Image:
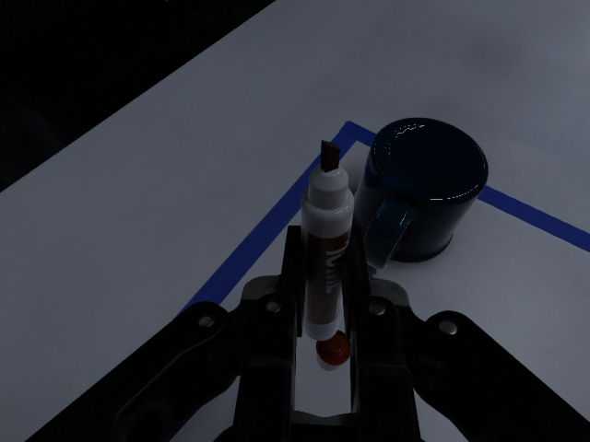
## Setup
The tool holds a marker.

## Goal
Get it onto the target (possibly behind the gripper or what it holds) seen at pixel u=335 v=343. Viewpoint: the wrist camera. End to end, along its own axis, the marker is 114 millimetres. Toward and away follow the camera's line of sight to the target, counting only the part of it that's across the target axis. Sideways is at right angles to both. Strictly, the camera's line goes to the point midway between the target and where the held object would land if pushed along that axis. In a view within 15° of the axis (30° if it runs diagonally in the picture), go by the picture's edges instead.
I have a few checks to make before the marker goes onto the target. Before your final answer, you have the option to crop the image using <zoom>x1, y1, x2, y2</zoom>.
<zoom>270, 290, 370, 390</zoom>
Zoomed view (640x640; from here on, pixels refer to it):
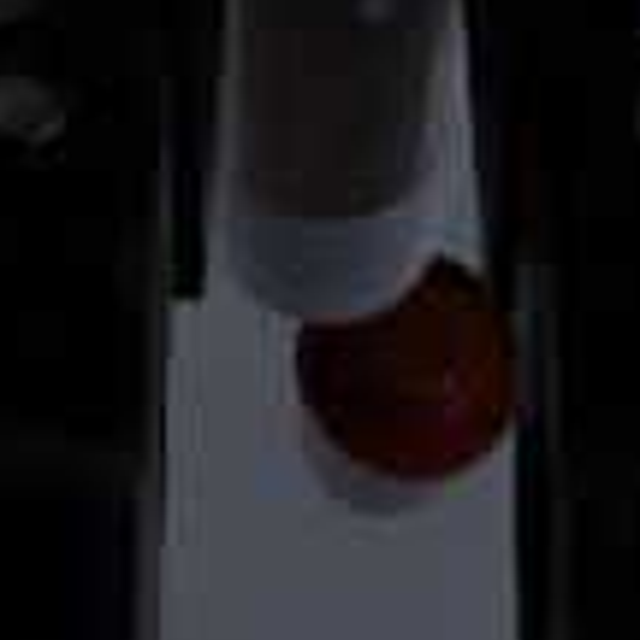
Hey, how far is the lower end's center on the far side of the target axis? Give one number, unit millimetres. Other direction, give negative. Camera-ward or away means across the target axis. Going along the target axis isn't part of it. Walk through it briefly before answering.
Lower end at (322,215), target at (419,340)
Gap along the axis ≈ 10.7 mm
Pushed straight on, it lands at (310,259)
Its miss has a component of 37.1 px away from the camera
Scale that way ≈ 12.04 px/mm
Offset = 37.1 / 12.04 = 3.1 mm
=> 3.1
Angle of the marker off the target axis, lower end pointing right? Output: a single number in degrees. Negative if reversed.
5
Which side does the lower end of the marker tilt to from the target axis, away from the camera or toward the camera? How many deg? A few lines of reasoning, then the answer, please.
Lower end at (322,215)
20 mm back along its center line: (329,92)
If it were straight, that would be at (347,120)
The difference has a component of 21.2 px away from the camera
At about 13.08 px/mm, that's 21.2 / 13.08 = 1.6 mm
Its tail end leans asin(1.6 / 20) = 5° that way, so its lower end points toward the camera
=> toward, 5°
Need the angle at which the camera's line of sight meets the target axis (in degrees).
18°
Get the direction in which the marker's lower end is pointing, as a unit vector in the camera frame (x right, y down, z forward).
[0.02, 0.65, 0.76]
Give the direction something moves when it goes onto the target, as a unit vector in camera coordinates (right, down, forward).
[-0.04, 0.56, 0.83]
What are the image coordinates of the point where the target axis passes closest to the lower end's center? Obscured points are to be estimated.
(436,299)
